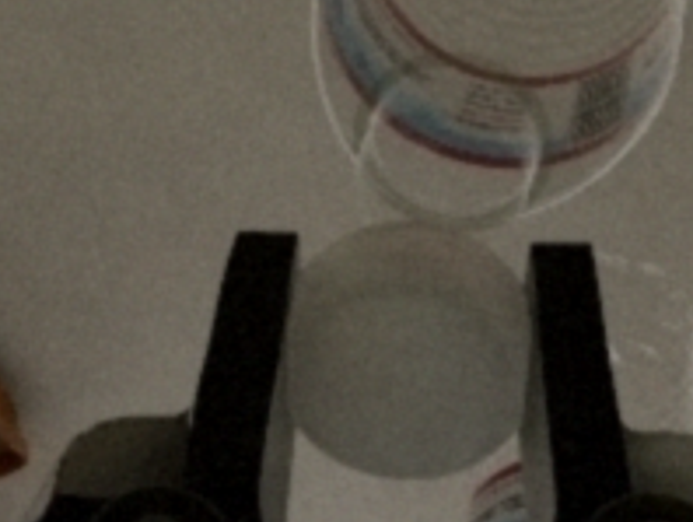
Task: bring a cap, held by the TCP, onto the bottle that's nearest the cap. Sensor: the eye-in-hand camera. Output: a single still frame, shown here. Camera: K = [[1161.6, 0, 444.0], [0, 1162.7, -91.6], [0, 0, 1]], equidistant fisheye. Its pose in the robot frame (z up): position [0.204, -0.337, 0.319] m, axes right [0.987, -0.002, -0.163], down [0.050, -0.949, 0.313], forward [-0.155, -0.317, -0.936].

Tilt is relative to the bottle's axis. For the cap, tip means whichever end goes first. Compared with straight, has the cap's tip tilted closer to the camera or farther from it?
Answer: Farther from the camera.
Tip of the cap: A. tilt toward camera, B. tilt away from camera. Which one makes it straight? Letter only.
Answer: A
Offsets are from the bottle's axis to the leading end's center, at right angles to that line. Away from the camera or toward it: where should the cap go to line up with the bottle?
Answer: Toward it
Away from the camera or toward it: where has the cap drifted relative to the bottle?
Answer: Away from it
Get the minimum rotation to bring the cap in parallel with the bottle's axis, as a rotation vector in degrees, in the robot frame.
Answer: [12, -11, 0]
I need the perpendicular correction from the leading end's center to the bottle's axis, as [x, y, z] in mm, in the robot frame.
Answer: [-0.2, 6.0, 0.0]
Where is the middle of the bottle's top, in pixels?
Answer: (440, 185)
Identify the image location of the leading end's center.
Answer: (408, 333)
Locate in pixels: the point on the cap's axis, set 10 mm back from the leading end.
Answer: (407, 375)
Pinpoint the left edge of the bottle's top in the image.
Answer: (355, 158)
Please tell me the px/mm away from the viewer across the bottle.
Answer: 6.5
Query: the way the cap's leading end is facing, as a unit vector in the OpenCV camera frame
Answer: [-0.03, -0.11, 0.99]
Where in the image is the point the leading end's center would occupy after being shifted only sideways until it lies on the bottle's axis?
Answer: (405, 291)
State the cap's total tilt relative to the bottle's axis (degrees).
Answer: 16 degrees
